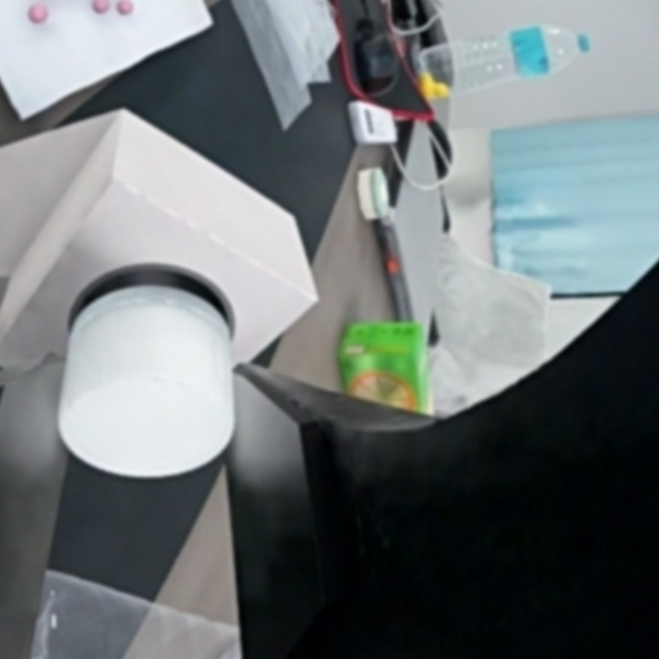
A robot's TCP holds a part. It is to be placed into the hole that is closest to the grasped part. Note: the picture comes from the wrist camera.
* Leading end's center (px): [149, 347]
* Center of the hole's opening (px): [151, 330]
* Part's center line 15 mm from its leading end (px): [147, 407]
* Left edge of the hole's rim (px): [73, 327]
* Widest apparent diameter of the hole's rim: 153 px
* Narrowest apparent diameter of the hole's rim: 112 px
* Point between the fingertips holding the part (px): [147, 355]
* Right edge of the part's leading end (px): [231, 349]
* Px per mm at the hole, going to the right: 4.7
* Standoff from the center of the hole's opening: 8.3 mm
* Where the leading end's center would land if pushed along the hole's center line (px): [150, 318]
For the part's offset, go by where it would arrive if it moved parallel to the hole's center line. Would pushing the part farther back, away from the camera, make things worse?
No
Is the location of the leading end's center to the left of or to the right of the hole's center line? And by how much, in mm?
0.2 mm left
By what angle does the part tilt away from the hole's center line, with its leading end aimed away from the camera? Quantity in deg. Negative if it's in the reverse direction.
-2
